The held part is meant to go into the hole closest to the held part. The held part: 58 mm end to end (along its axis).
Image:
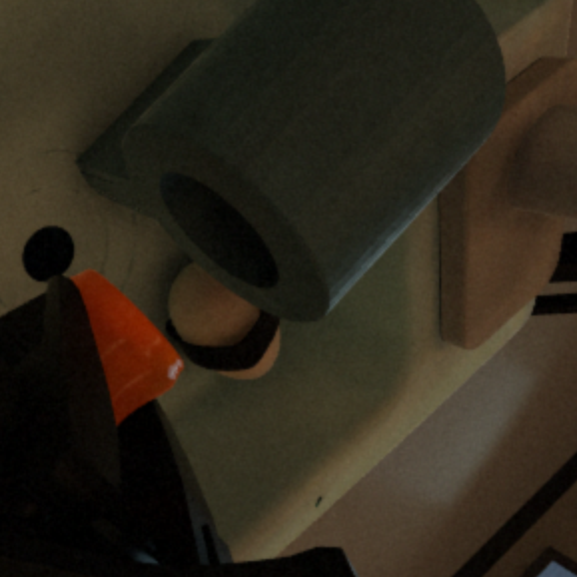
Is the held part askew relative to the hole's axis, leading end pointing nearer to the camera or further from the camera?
Nearer
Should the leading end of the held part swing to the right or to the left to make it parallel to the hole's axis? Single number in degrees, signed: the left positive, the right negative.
2.2
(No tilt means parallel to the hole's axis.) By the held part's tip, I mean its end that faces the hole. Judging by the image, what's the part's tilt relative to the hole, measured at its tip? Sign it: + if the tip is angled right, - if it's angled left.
2.2°
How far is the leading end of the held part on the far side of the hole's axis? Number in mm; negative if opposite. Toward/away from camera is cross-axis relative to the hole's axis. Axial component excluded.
-2
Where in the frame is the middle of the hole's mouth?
(216, 233)
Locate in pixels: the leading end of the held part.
(139, 314)
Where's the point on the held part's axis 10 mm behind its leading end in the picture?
(106, 347)
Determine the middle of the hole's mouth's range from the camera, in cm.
13.0 cm
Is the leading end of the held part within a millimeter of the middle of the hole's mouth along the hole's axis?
No
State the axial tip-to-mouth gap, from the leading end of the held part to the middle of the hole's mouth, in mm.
25
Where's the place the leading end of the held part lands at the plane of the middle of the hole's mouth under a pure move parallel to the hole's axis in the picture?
(218, 231)
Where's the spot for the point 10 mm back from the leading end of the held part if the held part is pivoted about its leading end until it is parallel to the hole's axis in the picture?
(107, 348)
